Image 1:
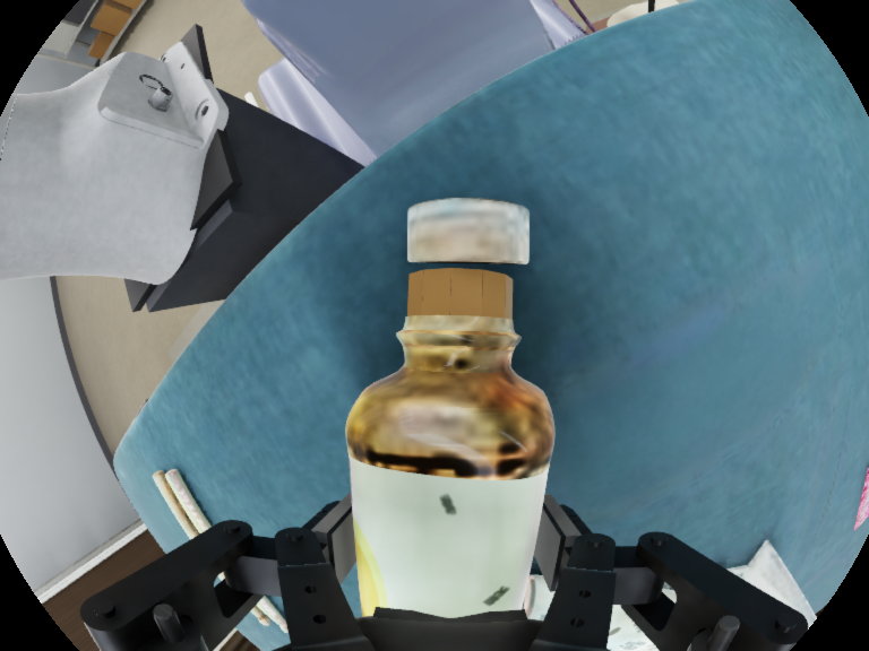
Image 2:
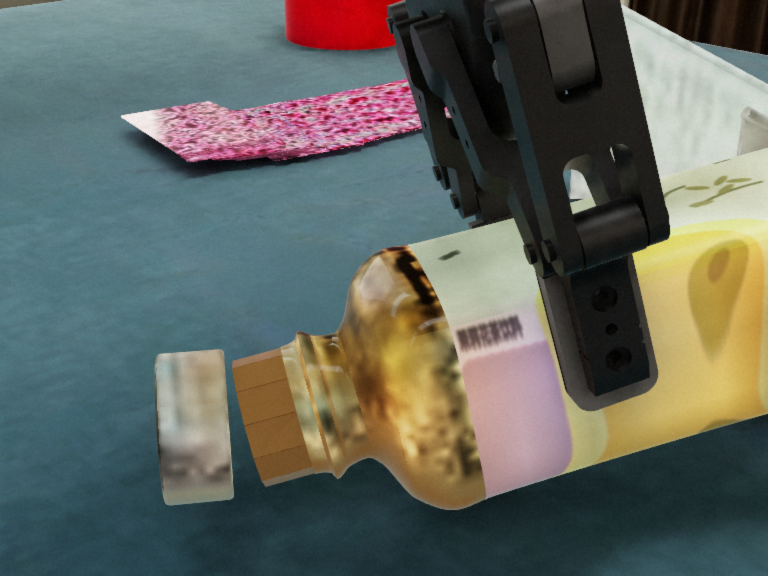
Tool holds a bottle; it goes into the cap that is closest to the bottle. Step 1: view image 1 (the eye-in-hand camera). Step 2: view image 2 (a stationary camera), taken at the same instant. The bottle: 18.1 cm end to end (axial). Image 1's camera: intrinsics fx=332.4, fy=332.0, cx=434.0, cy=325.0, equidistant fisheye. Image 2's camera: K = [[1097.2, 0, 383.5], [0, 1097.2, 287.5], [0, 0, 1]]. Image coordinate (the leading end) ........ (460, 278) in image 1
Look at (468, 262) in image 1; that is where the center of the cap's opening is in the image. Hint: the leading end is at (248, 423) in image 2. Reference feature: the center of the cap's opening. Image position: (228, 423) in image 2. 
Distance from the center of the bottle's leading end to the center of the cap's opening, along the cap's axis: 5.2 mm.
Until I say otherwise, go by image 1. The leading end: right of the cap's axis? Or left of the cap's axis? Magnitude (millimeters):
Left, 3 mm
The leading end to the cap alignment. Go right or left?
Right
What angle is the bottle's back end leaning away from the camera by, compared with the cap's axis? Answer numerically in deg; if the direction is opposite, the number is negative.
-12
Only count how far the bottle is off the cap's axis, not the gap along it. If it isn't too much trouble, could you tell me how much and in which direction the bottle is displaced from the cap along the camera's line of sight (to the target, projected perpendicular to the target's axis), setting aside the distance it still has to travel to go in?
1 mm toward the camera
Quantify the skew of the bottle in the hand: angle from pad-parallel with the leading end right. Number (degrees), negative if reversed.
0
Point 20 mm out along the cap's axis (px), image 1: (467, 321)
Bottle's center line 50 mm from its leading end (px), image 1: (455, 426)
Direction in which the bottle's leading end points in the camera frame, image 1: [0.03, -1.00, 0.03]
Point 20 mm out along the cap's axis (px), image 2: (302, 417)
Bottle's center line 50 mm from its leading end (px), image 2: (426, 373)
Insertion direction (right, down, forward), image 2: [-0.99, 0.07, -0.15]
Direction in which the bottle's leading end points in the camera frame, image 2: [-0.96, 0.27, -0.08]
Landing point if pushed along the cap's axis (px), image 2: (229, 425)
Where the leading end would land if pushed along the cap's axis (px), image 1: (460, 262)
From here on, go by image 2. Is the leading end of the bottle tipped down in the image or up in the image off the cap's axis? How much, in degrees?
Down, 11 deg
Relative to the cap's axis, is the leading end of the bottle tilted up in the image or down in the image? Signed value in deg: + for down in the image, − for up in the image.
11
